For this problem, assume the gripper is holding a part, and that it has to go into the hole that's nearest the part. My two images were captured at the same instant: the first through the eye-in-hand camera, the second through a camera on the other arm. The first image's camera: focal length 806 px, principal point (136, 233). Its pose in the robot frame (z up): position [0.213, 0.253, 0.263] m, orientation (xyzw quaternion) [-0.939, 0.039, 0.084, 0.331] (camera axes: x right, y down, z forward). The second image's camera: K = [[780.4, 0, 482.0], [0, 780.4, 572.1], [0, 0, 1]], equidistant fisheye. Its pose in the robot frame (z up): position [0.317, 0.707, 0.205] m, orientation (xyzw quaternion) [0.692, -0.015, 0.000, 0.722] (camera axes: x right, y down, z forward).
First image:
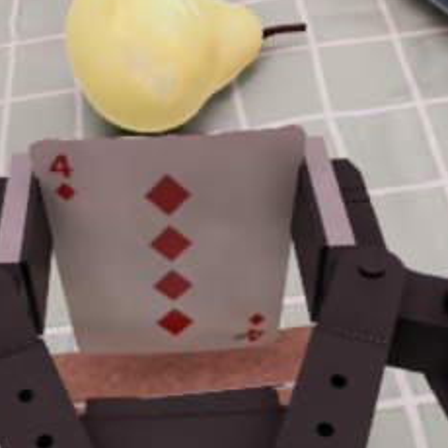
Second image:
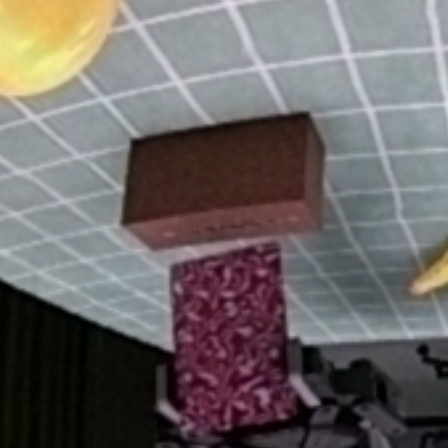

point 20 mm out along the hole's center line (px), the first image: (175, 365)
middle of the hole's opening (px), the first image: (185, 398)
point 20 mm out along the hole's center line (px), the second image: (227, 264)
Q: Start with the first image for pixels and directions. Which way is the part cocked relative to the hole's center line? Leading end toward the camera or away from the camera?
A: away
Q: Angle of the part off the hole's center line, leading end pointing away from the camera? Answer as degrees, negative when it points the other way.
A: 2.1
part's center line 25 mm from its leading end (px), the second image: (226, 299)
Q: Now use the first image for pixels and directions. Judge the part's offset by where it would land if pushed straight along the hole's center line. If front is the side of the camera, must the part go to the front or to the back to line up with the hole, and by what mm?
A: To the front, 7 mm.
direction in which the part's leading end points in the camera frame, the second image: [-0.14, -0.99, -0.05]
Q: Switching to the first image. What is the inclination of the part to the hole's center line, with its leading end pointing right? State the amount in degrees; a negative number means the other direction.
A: -6.4
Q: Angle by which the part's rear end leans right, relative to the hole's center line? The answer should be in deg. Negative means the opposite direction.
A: 6.4
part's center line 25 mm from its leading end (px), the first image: (175, 301)
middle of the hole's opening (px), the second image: (229, 227)
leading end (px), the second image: (223, 251)
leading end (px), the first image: (177, 350)
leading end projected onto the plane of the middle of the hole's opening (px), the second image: (225, 221)
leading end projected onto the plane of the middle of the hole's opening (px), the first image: (185, 376)
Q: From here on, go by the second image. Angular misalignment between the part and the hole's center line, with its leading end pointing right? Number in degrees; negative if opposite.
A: -6.5
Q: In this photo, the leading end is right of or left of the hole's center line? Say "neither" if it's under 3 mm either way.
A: neither
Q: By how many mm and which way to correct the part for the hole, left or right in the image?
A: 2 mm right
